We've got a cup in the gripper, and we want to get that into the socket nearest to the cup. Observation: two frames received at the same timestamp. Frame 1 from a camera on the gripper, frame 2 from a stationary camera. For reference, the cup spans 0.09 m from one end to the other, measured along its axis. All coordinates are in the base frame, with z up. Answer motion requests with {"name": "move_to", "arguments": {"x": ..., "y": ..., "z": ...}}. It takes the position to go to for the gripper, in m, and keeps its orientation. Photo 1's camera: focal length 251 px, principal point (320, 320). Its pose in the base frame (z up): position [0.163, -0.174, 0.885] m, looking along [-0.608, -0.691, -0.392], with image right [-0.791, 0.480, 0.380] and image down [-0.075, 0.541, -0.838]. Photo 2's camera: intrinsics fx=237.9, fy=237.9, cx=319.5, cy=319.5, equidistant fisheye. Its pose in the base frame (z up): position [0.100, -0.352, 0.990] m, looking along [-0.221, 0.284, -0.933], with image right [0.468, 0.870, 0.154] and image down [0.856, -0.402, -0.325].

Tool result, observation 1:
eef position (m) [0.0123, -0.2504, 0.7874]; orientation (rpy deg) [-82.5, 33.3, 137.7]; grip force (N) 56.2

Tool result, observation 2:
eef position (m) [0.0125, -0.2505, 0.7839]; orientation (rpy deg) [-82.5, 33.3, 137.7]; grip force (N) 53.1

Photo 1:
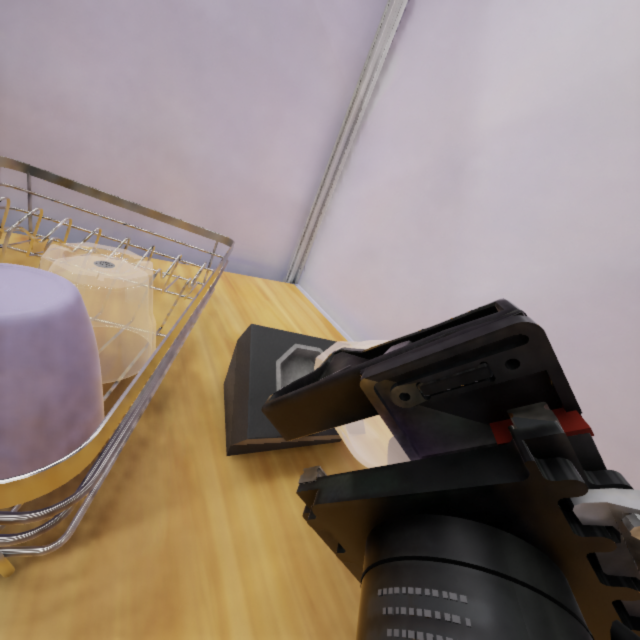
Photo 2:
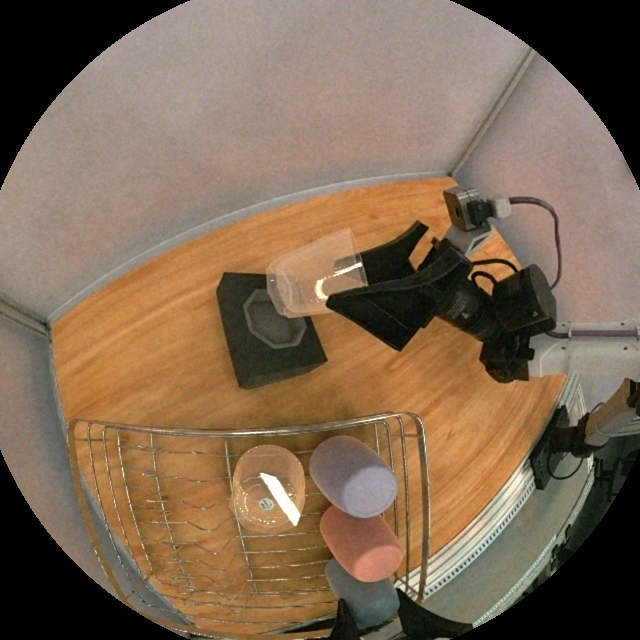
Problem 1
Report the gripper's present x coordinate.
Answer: 0.0125

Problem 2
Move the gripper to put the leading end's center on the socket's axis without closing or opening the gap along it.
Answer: {"name": "move_to", "arguments": {"x": 0.0332, "y": -0.2534, "z": 0.7856}}

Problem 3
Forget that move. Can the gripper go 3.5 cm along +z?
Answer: {"name": "move_to", "arguments": {"x": 0.0125, "y": -0.2505, "z": 0.8189}}
